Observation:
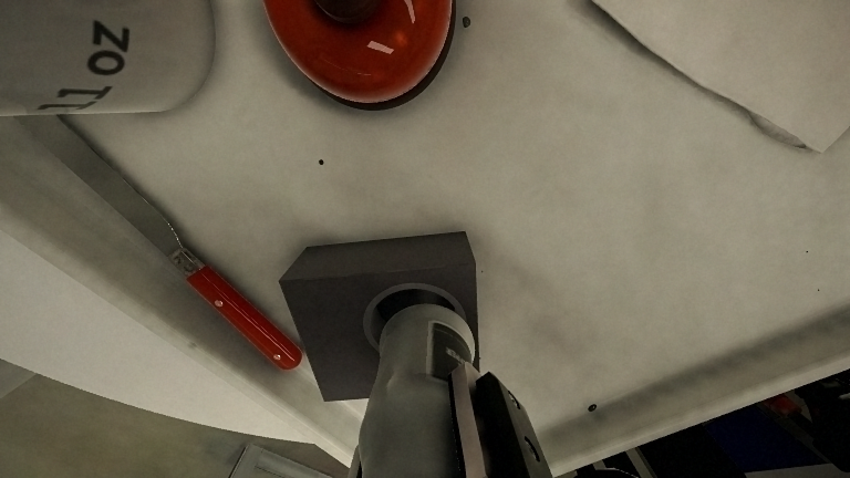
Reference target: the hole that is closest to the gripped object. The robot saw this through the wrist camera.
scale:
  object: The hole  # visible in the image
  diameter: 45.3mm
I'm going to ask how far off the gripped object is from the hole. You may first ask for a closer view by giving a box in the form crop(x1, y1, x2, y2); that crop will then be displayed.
crop(290, 208, 560, 478)
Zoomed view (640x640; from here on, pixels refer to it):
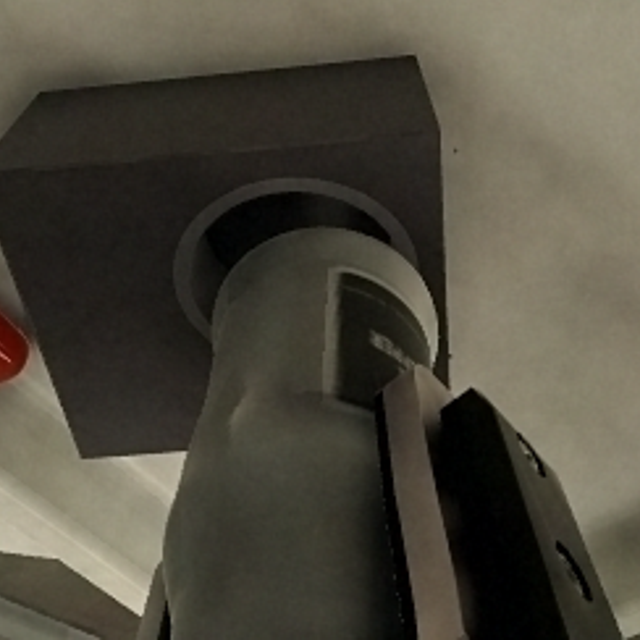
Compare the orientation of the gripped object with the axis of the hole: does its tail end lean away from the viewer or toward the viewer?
Toward
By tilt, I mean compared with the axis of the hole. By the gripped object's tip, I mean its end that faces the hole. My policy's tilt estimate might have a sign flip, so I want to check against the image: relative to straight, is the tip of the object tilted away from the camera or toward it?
The tip is tilted away from the camera.
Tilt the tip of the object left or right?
Left
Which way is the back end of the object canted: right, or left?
It's canted left.
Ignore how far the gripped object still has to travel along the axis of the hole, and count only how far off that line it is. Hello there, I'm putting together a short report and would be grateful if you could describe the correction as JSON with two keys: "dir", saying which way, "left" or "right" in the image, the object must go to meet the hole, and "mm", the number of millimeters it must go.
{"dir": "left", "mm": 5.9}
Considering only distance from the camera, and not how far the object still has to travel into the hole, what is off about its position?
It is too far from the camera
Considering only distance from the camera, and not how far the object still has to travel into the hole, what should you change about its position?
Move it closer to the camera
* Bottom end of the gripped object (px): [324, 327]
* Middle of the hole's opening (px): [296, 280]
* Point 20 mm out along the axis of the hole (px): [293, 355]
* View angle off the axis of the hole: 41.8°
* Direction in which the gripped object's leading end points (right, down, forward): [0.04, -0.22, 0.97]
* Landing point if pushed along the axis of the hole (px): [324, 286]
